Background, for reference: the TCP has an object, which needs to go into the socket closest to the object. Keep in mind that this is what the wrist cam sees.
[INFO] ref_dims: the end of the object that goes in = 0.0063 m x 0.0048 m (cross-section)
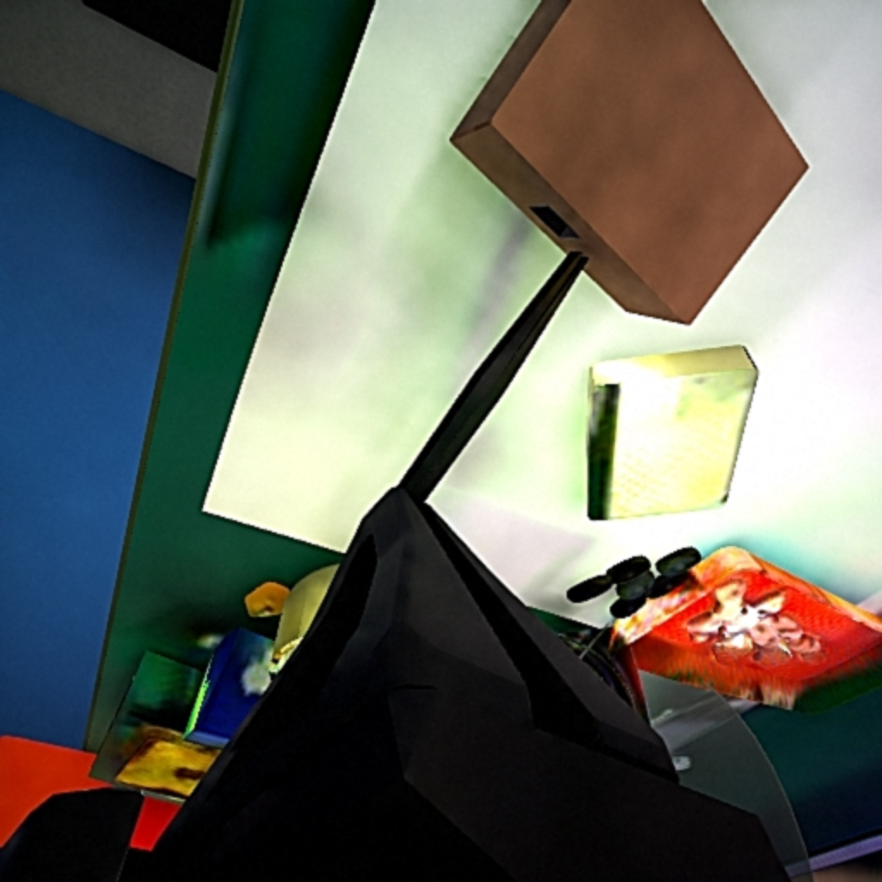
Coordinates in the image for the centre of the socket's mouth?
(554,222)

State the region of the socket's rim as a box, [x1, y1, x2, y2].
[529, 206, 579, 237]

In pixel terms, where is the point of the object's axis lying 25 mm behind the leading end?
(517,342)

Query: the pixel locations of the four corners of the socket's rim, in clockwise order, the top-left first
(529,207), (548,206), (579,237), (559,237)

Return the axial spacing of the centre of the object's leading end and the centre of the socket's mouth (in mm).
1.6

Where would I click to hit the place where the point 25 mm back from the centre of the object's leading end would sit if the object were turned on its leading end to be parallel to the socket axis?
(517,341)

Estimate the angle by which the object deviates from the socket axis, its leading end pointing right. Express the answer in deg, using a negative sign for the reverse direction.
0

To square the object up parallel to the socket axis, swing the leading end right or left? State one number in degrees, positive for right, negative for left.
0

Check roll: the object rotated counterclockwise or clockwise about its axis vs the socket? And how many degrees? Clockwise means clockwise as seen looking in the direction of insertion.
Hard to tell from this view: somewhere between 5° clockwise and 26° counterclockwise. A closer look or another angle would help.

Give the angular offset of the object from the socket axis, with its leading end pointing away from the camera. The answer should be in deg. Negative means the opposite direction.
-1

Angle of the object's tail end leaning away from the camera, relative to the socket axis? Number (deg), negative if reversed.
+1

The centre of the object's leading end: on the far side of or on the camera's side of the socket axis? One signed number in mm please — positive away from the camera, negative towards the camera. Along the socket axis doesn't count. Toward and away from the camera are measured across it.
+2.6

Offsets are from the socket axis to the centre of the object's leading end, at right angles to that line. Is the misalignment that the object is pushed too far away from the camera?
Yes

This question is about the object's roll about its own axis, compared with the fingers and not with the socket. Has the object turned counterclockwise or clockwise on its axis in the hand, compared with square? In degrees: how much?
Unclear from this view: probably between 25° clockwise and 5° counterclockwise. I'd look again from closer, or from another side.
